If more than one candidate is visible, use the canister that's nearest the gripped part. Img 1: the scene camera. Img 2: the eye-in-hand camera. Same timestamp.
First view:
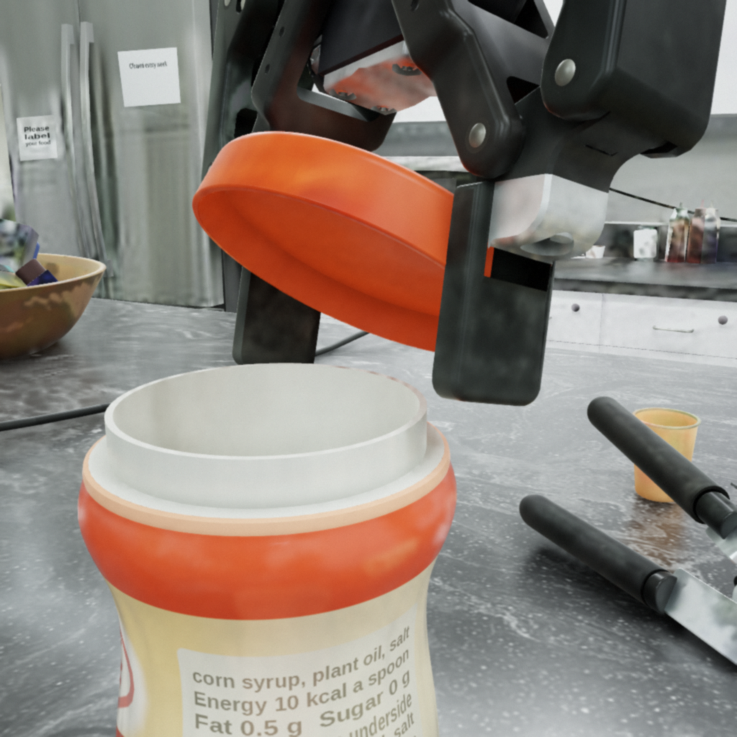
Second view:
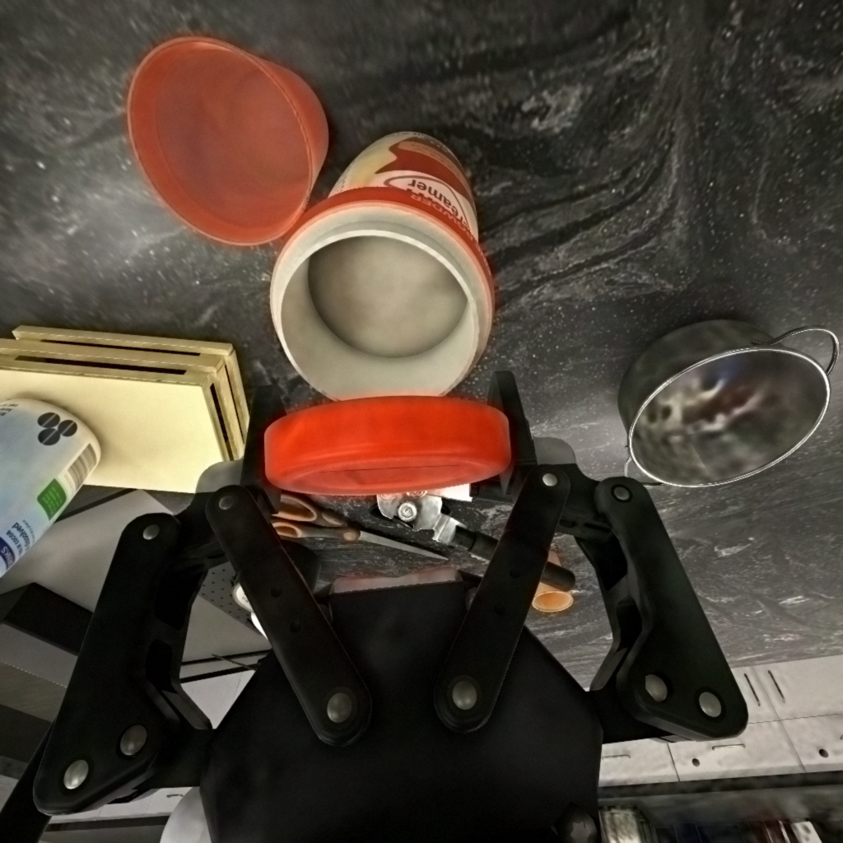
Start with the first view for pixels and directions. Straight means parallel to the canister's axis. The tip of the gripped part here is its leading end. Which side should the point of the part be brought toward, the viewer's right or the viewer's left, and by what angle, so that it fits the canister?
The viewer's right, 25°
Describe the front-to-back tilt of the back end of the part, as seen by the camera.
Leaning away from the camera
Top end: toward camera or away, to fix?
toward
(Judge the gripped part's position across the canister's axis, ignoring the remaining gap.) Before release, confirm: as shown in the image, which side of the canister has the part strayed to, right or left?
Right
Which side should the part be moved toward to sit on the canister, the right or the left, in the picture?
left
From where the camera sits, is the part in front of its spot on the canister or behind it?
behind
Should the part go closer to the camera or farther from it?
Closer
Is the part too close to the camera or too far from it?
Too far
